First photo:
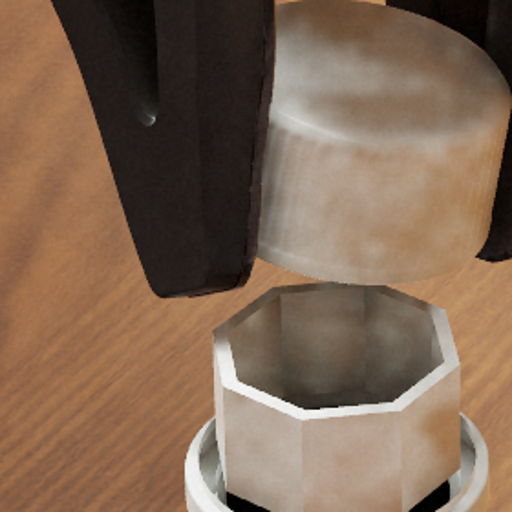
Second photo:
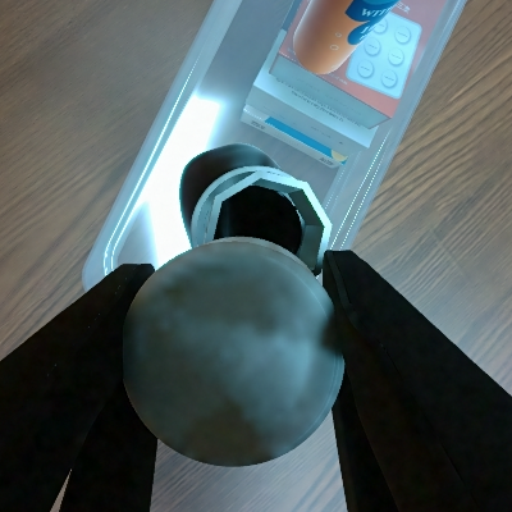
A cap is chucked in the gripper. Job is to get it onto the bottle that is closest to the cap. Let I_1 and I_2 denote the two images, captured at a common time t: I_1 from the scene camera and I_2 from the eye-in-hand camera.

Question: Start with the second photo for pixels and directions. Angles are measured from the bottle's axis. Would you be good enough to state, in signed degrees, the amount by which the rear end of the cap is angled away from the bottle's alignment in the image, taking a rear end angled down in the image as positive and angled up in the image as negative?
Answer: -2°
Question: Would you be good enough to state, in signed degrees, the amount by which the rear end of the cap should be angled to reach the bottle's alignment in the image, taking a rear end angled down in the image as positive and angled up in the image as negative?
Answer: +2°
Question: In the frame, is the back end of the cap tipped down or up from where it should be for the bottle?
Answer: up
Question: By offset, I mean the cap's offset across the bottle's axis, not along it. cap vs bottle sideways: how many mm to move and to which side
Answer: 6.1 mm, right
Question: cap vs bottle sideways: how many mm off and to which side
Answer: 6.1 mm, left
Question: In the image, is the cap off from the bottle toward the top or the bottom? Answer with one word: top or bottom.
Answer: bottom
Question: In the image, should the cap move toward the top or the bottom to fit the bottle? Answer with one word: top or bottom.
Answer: top
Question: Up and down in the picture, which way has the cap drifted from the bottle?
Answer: Down
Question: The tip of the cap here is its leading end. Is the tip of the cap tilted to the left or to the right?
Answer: The tip is tilted to the right.
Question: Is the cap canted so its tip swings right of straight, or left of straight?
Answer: Right
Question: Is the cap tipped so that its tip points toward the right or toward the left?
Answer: Its tip points toward the right.
